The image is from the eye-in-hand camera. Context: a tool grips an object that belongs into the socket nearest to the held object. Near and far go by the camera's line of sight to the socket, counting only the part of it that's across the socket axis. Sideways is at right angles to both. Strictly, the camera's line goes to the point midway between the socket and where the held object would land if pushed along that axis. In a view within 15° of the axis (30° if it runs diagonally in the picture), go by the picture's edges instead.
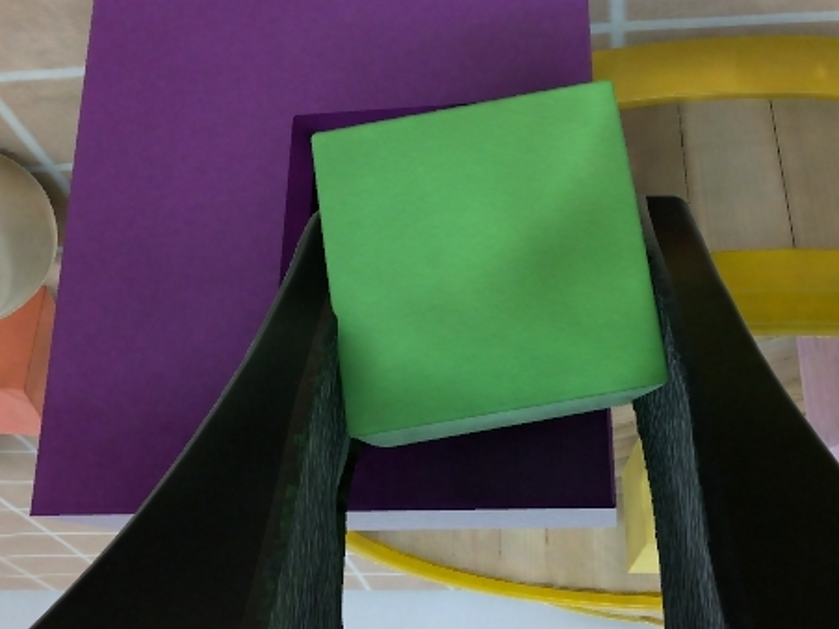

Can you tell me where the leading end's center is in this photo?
[491, 301]
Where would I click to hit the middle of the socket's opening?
[402, 216]
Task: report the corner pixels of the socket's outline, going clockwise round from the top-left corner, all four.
[287, 115], [524, 99], [531, 329], [275, 338]
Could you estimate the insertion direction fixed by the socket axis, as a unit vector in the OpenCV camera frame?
[0.15, 0.35, 0.93]
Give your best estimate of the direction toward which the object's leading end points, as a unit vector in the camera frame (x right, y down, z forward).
[0.06, 0.25, 0.97]
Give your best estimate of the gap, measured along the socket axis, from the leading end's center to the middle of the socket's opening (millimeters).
6.3
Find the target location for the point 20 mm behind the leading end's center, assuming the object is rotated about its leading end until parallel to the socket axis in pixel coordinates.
[474, 258]
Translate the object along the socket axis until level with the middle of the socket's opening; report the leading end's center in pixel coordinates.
[496, 312]
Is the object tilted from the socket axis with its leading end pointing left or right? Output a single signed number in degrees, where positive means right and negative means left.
-2
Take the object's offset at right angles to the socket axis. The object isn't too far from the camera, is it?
No, it isn't.
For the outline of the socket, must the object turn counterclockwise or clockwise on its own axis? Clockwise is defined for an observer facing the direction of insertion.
clockwise
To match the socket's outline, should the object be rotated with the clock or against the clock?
with
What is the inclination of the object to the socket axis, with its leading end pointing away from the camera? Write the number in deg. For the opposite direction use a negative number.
8
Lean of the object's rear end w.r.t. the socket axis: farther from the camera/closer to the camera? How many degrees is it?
8° closer
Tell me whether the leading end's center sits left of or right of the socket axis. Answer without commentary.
right
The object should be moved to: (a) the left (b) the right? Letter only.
a
